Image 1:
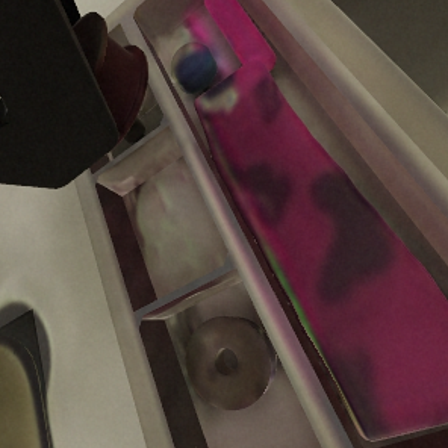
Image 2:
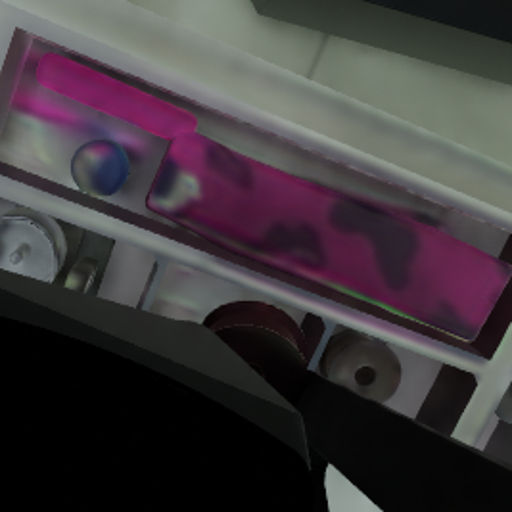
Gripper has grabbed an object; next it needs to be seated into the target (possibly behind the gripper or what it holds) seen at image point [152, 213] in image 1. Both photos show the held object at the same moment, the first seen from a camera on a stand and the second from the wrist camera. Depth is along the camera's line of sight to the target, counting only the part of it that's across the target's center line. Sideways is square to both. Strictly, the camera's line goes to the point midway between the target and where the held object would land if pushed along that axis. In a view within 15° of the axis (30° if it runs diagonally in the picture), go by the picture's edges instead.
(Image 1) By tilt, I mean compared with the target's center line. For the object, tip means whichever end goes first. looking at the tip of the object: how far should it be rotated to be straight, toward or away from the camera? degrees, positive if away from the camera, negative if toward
+13°

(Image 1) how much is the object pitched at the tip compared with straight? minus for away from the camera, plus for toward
+13°

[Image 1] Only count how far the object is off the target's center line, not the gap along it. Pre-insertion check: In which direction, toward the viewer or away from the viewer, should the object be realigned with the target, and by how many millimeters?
Away from the viewer, 1 mm

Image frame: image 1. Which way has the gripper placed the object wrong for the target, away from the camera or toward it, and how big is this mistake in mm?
Toward the camera, 1 mm.

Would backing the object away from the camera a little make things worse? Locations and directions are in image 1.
No

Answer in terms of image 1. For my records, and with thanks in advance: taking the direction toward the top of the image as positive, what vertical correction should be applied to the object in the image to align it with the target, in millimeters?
-14 mm

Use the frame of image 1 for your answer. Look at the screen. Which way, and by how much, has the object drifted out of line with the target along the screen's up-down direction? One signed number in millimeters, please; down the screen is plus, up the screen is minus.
-14 mm

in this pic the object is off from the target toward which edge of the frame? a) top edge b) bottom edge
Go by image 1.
a

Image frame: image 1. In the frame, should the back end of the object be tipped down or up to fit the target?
up

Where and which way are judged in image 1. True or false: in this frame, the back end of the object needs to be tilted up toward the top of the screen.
True

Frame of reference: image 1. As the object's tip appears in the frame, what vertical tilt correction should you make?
Tip tilted down
